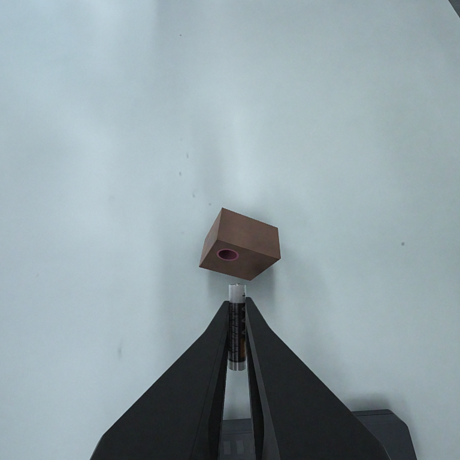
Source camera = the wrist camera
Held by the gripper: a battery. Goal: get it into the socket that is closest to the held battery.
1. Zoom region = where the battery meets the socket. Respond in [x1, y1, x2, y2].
[170, 240, 300, 370]
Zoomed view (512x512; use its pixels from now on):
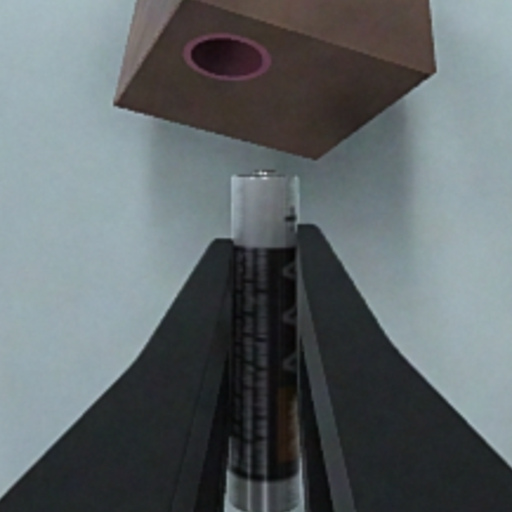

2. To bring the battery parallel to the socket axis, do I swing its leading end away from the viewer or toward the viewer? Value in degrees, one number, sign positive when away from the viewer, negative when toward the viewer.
23

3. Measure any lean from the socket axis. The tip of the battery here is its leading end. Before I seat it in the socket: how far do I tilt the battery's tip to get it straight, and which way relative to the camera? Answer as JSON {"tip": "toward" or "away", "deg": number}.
{"tip": "away", "deg": 23}

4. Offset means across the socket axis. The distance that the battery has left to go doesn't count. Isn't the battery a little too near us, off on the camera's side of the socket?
No

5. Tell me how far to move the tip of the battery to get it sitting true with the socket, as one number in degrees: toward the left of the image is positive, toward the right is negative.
-5°

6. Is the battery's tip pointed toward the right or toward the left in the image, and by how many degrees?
Toward the left, 5°

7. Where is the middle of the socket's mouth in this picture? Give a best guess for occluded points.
(226, 58)

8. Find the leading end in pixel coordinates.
(265, 170)

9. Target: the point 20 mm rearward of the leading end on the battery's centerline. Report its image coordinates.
(264, 311)

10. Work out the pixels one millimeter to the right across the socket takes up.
5.9

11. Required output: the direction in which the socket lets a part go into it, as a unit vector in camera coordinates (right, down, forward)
[0.09, -0.77, 0.63]

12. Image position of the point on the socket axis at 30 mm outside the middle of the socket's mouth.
(205, 238)

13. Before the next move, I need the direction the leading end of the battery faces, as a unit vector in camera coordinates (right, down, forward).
[0.01, -0.96, 0.27]

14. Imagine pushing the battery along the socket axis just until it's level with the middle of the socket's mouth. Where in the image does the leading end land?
(272, 69)
